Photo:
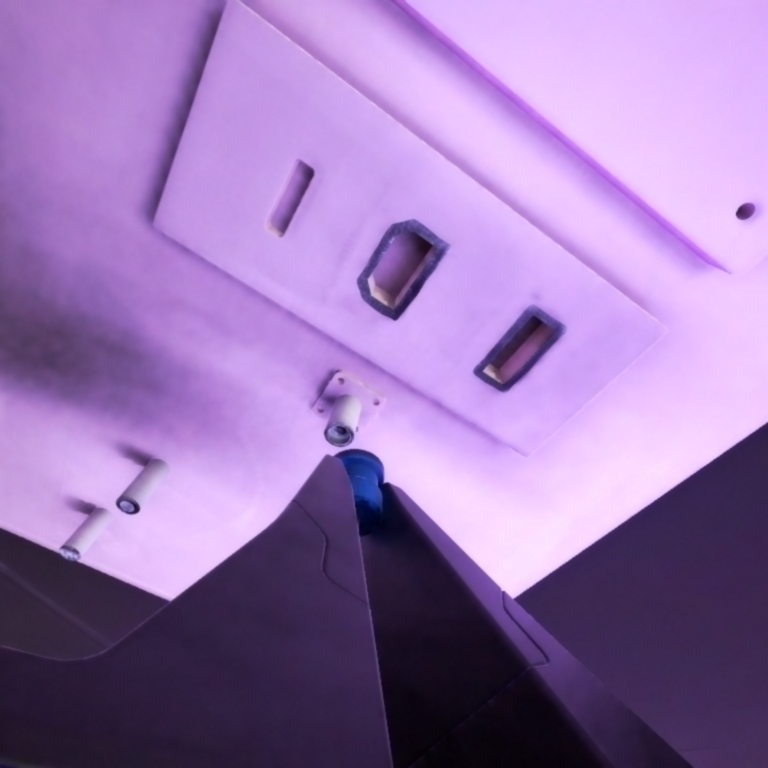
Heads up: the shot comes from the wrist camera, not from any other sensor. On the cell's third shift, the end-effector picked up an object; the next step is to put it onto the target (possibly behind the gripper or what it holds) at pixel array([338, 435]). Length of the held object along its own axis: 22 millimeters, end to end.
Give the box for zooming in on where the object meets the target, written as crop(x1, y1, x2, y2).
crop(290, 390, 440, 540)
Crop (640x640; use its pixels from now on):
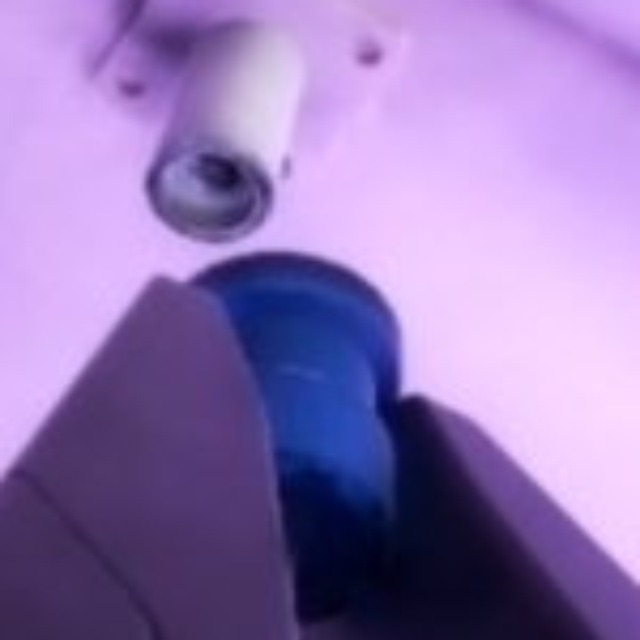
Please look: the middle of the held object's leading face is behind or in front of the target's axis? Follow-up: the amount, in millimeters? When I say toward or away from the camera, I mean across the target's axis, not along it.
4 mm in front
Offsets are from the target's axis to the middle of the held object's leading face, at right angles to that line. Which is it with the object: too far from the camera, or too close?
Too close to the camera, 4 mm.
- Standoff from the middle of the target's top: 16 mm
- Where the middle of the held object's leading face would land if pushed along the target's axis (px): (317, 172)
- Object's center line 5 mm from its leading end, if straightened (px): (266, 404)
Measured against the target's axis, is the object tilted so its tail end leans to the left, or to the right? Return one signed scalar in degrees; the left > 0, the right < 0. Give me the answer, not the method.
-5
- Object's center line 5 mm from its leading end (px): (275, 405)
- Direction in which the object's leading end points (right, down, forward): [0.00, -0.51, 0.86]
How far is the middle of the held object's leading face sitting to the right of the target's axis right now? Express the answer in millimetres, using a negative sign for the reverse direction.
6
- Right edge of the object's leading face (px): (399, 364)
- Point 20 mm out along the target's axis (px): (141, 412)
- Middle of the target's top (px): (207, 194)
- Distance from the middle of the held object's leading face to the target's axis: 8 mm
